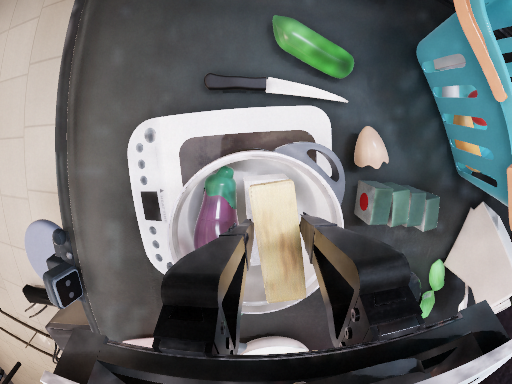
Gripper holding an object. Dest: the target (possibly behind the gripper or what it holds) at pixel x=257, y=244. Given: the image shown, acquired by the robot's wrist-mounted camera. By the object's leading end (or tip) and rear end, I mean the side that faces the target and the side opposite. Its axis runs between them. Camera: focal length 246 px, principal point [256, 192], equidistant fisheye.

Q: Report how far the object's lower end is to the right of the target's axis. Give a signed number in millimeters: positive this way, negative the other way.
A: 13.4
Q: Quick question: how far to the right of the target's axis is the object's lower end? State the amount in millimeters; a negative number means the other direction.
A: 13.4
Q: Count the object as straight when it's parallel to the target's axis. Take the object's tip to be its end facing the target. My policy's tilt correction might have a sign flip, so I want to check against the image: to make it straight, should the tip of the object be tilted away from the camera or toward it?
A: The tip should be tilted toward the camera.
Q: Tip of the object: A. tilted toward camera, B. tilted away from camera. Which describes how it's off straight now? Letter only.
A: B
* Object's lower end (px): [279, 242]
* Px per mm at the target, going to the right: 1.6
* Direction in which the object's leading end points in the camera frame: [0.04, -0.15, 0.99]
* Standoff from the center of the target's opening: 5.1 mm
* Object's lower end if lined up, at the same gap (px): [258, 247]
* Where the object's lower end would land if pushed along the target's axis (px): [277, 238]
